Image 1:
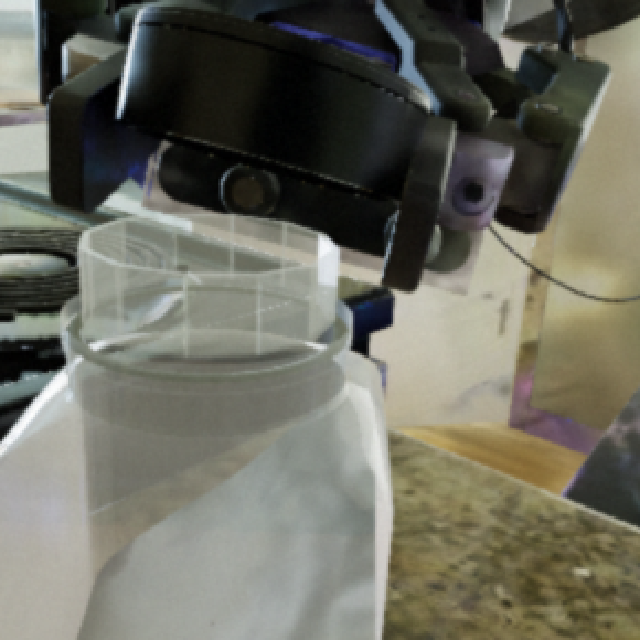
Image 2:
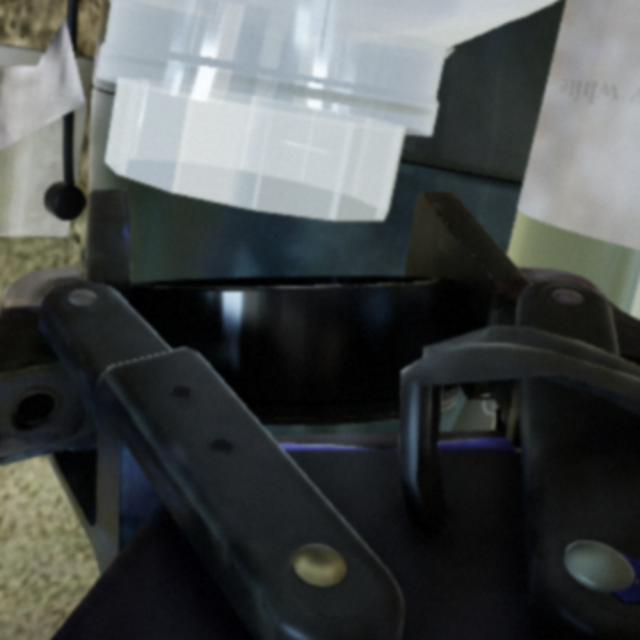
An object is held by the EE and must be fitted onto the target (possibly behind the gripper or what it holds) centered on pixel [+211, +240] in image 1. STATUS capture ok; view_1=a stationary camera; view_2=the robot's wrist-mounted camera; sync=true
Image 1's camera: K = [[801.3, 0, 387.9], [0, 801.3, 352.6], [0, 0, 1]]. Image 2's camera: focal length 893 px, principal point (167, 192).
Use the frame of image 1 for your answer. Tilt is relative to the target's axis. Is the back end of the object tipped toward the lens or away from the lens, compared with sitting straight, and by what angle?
Away from the lens, 10.7°
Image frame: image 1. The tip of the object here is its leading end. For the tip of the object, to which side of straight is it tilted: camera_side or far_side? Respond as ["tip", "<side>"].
["tip", "camera_side"]
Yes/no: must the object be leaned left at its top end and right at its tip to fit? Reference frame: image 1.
yes
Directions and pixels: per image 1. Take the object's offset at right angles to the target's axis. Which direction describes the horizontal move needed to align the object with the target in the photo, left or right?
Left
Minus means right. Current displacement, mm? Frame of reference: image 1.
-9.7 mm
